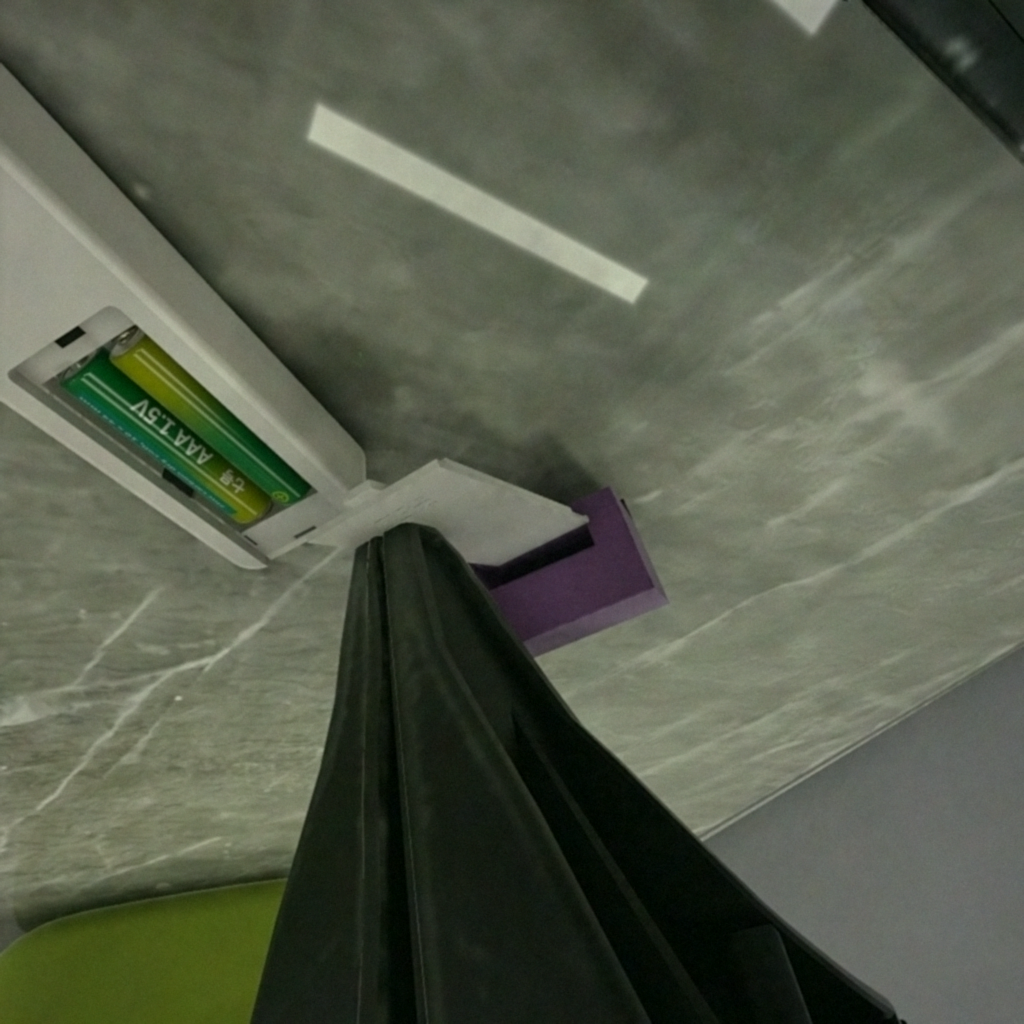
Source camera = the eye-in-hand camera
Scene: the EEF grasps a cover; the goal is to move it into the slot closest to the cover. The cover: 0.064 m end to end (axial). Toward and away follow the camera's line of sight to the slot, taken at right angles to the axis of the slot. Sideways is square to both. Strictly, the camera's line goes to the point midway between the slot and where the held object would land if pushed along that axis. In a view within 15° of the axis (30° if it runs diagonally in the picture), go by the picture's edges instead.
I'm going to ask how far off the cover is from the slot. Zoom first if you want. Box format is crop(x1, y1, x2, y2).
crop(220, 310, 650, 740)
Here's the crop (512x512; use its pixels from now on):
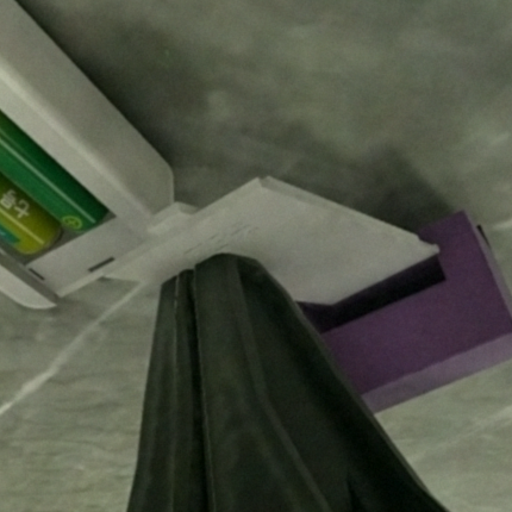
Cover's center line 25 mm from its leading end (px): [323, 261]
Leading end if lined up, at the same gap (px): [369, 291]
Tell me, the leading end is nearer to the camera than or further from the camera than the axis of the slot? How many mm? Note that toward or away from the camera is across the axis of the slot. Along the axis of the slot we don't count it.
Nearer, 1.0 mm
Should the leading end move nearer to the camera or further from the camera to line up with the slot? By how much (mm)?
Further, 1.0 mm
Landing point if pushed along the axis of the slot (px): [387, 277]
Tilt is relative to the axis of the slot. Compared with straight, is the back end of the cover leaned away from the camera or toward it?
Away from the camera
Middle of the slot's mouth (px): [372, 292]
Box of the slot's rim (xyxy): [301, 246, 446, 338]
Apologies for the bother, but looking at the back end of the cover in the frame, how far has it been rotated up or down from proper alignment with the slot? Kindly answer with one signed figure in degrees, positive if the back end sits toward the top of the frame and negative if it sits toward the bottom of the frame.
-7.7°
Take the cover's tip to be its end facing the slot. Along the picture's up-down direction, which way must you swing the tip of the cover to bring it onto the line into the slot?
Downward
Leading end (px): [384, 275]
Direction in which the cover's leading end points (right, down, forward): [0.43, 0.13, 0.89]
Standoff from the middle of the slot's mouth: 1.7 mm
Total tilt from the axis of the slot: 8.4 degrees
